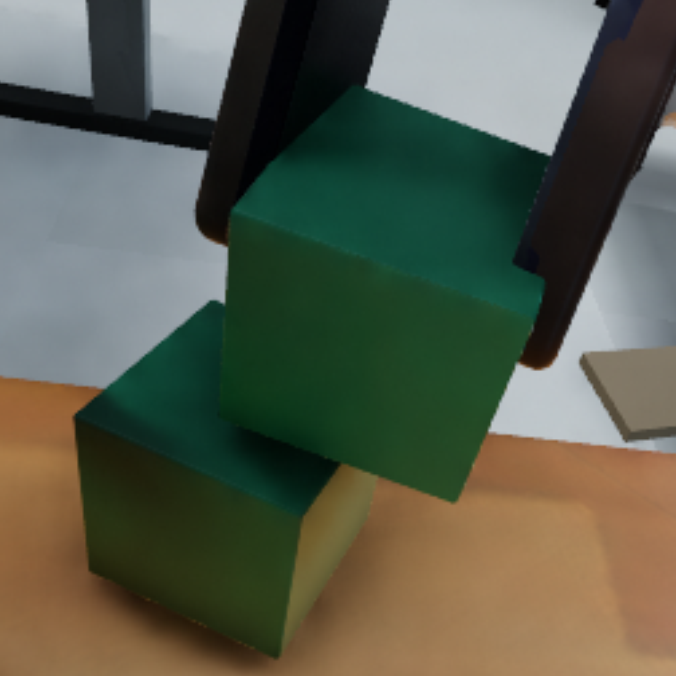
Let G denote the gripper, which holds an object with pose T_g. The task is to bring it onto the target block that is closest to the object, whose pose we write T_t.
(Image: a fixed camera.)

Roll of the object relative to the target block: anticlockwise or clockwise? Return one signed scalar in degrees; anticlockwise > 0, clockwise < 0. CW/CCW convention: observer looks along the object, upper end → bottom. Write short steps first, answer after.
Across its bottom, its midline runs from [266, 340] to [484, 419]
Matched to the target block, that would run from [273, 332] to [480, 429]
So it's rolled about 7° anticlockwise
So: +7

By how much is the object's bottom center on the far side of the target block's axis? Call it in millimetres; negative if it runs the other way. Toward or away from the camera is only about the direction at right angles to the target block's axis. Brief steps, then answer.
Bottom at [375, 380], target block at [251, 393]
Gap along the axis ≈ 3.2 mm
Pushed straight on, it lands at [371, 398]
Its miss has a component of 13.2 px further from the camera
Scale that way ≈ 5.17 px/mm
Offset = 13.2 / 5.17 = 2.6 mm
So: +2.6

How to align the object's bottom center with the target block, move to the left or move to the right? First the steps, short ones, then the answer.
Bottom at [375, 380], target block at [251, 393]
Gap along the axis ≈ 3.2 mm
Pushed straight on, it lands at [371, 398]
Its miss has a component of 119.6 px to the right
Scale that way ≈ 8.01 px/mm
Offset = 119.6 / 8.01 = 14.9 mm
So: Left

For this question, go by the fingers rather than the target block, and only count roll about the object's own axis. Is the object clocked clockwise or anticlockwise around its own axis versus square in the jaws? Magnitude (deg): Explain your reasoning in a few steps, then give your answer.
Across its bottom, its midline runs from [266, 340] to [484, 419]
Square in the fingers, that would run from [271, 333] to [481, 427]
So it's rolled about 6° anticlockwise
So: Anticlockwise, 6°

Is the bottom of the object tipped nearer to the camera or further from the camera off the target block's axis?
Further

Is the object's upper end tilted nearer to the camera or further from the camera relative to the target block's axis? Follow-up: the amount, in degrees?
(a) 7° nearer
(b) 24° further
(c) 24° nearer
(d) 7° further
a

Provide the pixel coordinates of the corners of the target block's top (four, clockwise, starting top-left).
[68, 414], [211, 295], [404, 375], [301, 518]

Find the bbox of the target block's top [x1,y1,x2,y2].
[68, 295, 404, 518]

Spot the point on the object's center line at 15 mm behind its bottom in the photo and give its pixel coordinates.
[397, 290]

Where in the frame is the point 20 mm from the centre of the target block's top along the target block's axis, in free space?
[263, 255]

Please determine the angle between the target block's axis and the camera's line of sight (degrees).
49°

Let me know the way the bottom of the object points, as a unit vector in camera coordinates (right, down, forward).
[-0.23, 0.64, 0.73]

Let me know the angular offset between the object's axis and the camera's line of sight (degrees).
44°

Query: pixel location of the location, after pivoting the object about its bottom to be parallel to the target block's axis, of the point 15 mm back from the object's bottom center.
[396, 280]

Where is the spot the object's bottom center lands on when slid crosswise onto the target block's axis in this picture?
[252, 373]
